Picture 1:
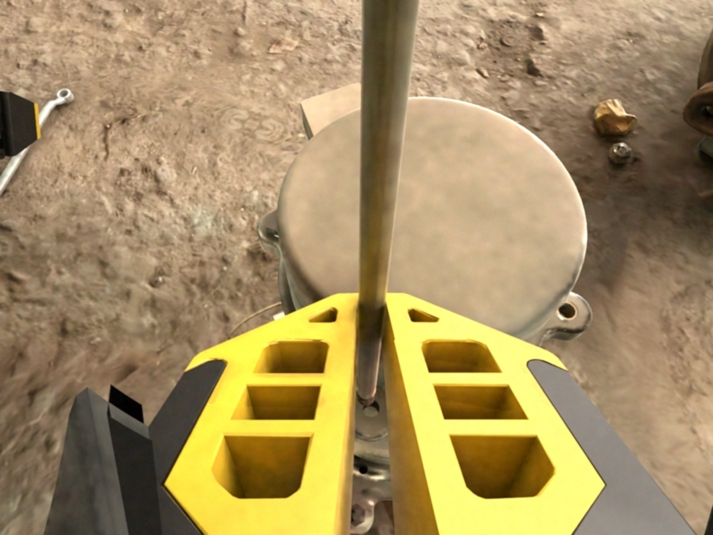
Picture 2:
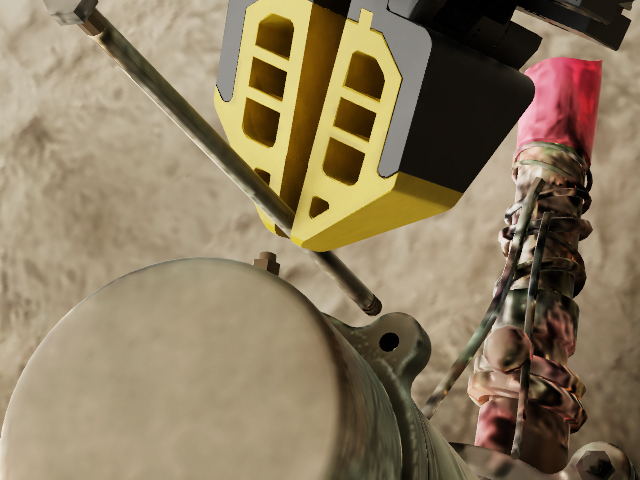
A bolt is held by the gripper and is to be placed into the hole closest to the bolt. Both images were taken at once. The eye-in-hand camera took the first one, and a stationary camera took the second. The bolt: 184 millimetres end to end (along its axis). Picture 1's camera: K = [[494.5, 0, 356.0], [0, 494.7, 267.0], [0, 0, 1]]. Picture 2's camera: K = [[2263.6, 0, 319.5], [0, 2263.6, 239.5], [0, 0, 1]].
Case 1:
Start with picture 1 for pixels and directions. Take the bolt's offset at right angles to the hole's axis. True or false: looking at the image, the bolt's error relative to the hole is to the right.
False
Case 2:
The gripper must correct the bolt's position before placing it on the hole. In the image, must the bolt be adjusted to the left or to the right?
To the right
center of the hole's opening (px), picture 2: (389, 342)
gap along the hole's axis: 22.6 mm
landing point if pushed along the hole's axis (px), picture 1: (364, 414)
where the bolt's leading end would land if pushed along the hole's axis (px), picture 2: (399, 339)
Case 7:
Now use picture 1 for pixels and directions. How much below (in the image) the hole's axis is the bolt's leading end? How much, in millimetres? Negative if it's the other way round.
2.1
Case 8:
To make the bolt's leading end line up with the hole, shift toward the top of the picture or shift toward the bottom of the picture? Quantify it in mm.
2.1 mm up
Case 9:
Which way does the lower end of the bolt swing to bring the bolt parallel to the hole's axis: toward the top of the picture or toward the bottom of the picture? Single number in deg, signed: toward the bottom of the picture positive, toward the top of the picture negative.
-3
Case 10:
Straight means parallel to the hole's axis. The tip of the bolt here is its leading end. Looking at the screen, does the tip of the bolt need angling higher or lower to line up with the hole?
Higher
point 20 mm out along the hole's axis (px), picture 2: (366, 314)
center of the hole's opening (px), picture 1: (371, 408)
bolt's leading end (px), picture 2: (373, 308)
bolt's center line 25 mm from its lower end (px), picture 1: (367, 369)
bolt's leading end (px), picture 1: (366, 397)
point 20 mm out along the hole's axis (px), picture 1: (372, 393)
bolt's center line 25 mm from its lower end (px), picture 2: (341, 275)
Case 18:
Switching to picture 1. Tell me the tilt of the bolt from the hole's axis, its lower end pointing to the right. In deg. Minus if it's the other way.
0
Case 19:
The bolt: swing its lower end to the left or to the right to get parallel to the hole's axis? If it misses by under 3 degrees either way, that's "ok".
ok
